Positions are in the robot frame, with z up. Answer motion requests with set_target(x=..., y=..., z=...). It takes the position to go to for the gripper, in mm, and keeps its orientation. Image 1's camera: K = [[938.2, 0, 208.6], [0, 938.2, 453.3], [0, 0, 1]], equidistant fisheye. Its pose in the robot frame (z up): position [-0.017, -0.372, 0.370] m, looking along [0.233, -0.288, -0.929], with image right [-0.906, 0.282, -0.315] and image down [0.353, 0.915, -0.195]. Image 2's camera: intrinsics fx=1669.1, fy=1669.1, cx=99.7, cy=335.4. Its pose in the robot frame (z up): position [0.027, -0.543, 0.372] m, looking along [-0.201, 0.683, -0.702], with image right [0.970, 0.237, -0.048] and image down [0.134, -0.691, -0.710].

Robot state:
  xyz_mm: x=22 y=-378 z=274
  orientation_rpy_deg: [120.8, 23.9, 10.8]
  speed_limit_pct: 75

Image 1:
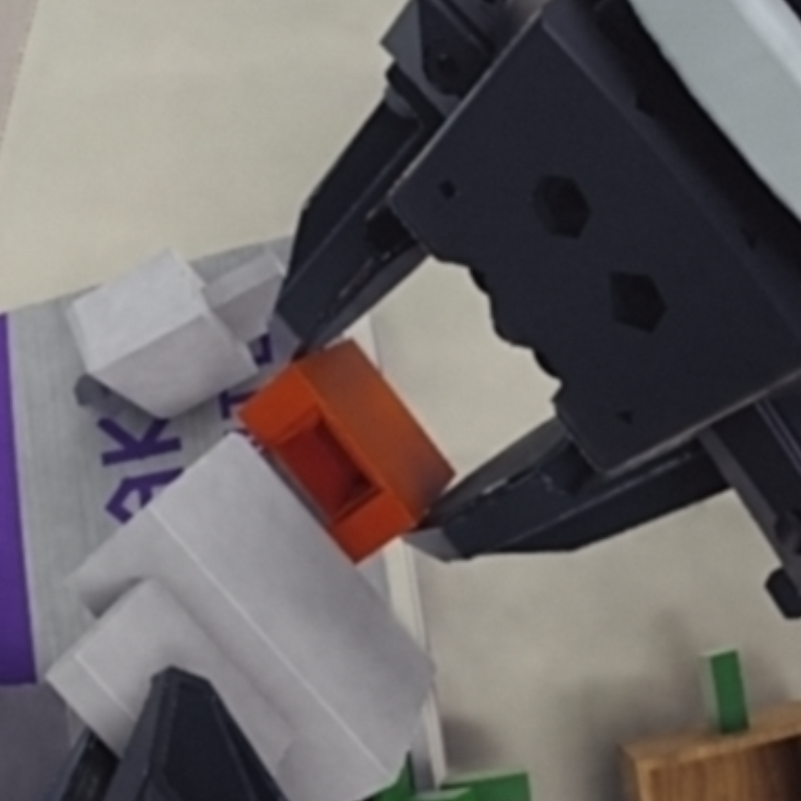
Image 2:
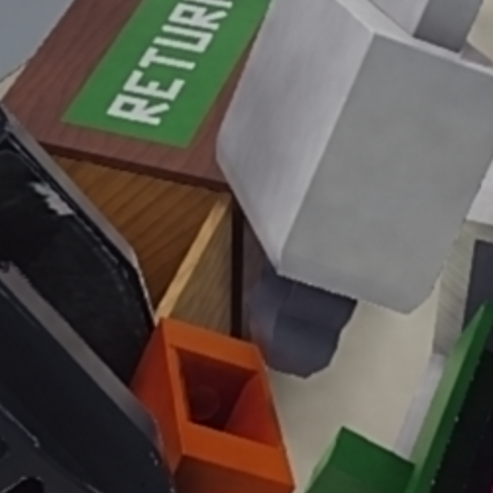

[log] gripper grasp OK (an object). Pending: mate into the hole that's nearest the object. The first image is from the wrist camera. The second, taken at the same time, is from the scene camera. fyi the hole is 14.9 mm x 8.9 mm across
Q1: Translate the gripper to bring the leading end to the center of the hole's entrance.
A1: set_target(x=16, y=-381, z=269)
